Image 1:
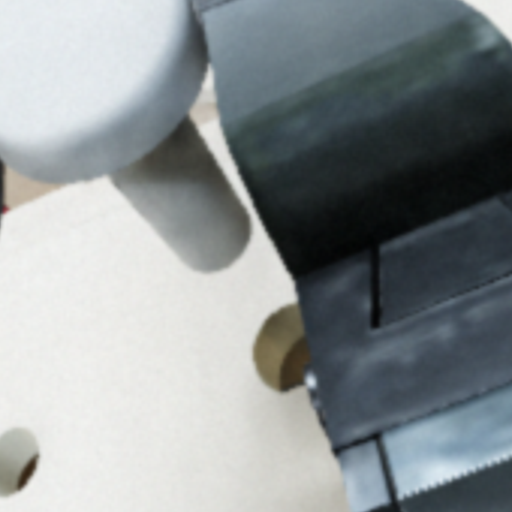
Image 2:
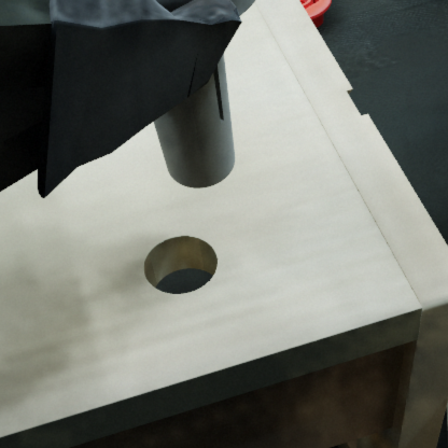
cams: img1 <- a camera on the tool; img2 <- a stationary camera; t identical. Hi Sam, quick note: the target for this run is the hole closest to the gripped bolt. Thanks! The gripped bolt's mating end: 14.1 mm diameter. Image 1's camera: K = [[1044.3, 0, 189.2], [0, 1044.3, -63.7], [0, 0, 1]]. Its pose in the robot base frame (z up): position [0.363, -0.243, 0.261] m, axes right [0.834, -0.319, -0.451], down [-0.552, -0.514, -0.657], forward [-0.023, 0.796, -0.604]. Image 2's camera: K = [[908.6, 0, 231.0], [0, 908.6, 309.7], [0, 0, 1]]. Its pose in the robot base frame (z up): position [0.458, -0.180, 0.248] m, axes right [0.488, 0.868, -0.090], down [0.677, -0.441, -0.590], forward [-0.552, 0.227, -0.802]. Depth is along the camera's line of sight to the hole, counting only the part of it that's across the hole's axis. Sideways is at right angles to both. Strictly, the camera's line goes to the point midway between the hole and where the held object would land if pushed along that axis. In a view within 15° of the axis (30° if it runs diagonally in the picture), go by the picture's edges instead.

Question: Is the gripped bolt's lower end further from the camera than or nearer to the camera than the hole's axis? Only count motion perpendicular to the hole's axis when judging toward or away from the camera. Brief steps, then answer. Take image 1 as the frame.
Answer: Image 1: leading end at (214, 235), hole at (295, 346)
Image 2: leading end at (201, 162), hole at (180, 264)
Let g be the gap along the axis, d the offset away from image 1's camera, and s the offset to the right in image 1
s ≈ 2.6 mm
In image 1 it looks 21.4 mm out along the axis: 0.54 g + 0.84 d - 0.01 s = 21.4
In image 2 it looks 8.3 mm across the axis (right is positive): 0.84 d + 0.54 s = 8.3
Solving: g = 26.9 mm, d = 8.2 mm
Answer: further
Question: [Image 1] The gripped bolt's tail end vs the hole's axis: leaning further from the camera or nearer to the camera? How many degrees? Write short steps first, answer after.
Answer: If it were straight, the gripped bolt would be seen about 40° from end-on
It's seen about 35° from end-on
Its tail end leans 40 - 35 = 5° nearer to the camera, so its leading end points further from the camera
Answer: nearer, 5°
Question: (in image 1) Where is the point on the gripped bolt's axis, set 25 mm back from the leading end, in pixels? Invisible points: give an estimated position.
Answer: (156, 156)
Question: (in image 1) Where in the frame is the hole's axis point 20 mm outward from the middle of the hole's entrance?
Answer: (248, 295)
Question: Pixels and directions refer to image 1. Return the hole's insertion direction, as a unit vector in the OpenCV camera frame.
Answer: [0.45, 0.66, 0.60]
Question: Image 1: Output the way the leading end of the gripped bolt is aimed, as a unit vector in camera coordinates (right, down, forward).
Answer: [0.37, 0.67, 0.65]
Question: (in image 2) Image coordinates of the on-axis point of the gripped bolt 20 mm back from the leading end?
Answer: (186, 90)
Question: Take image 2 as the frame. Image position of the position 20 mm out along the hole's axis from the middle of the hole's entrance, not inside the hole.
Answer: (167, 202)
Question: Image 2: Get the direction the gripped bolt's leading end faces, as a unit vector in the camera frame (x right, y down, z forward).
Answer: [0.10, 0.51, 0.85]
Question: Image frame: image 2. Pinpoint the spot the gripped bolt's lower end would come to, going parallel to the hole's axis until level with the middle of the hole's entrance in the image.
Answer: (215, 248)
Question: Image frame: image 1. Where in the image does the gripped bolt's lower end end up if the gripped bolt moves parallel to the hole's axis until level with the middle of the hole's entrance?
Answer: (278, 306)
